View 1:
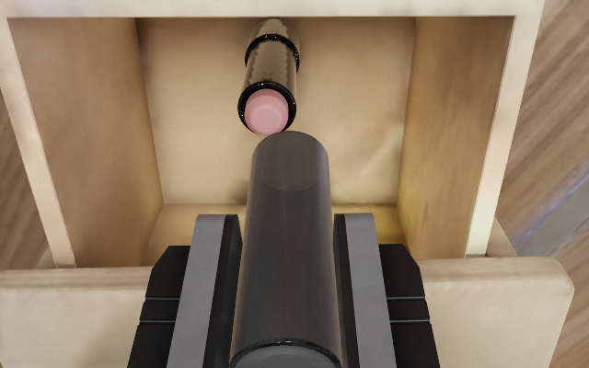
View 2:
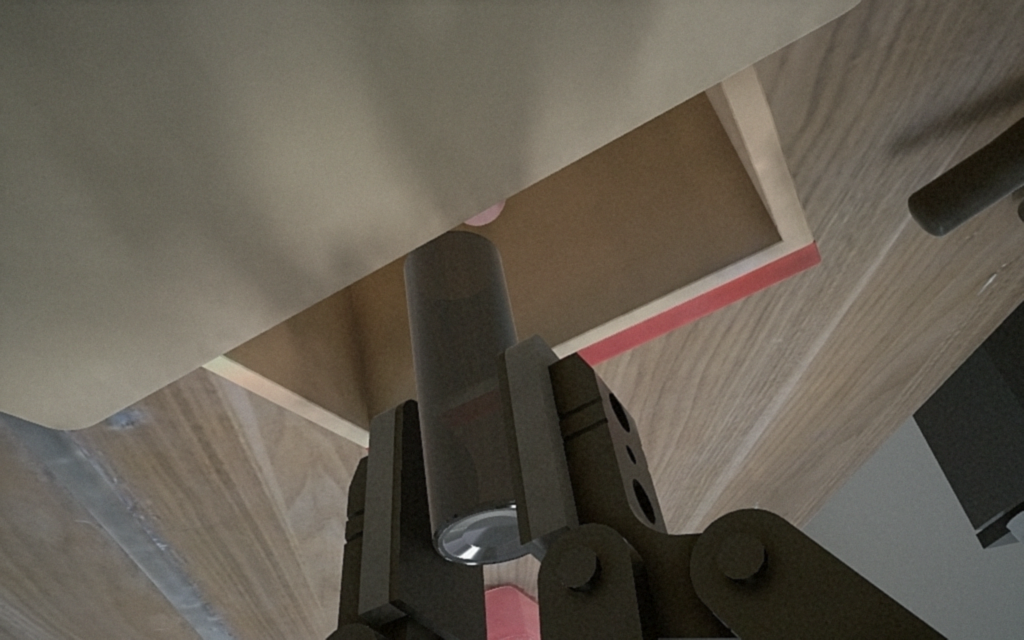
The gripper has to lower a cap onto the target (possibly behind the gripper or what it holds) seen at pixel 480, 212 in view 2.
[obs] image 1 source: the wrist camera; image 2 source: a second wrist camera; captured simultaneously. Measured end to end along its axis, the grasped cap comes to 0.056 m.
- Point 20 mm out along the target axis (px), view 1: (262, 158)
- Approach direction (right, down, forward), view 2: [-0.20, -0.80, 0.56]
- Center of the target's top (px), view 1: (265, 120)
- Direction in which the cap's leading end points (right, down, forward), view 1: [0.01, -0.63, 0.78]

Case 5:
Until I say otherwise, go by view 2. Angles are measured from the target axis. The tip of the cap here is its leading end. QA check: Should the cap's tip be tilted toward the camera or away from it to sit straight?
The tip should be tilted 7° toward the camera.

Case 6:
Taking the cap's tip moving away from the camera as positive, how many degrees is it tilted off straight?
7°
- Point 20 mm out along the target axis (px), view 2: (499, 290)
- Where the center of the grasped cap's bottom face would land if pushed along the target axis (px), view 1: (290, 137)

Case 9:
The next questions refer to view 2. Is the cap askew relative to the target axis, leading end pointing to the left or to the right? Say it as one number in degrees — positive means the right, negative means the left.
+2

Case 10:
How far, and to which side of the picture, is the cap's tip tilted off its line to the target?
2° to the right
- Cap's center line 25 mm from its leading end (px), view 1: (288, 235)
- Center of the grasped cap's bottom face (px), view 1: (290, 162)
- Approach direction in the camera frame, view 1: [-0.01, -0.53, 0.85]

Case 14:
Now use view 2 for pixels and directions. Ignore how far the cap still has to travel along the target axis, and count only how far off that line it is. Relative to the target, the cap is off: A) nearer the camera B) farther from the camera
A
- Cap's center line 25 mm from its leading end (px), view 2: (469, 369)
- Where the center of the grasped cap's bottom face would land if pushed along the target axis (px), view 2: (441, 214)
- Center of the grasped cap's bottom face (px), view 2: (452, 267)
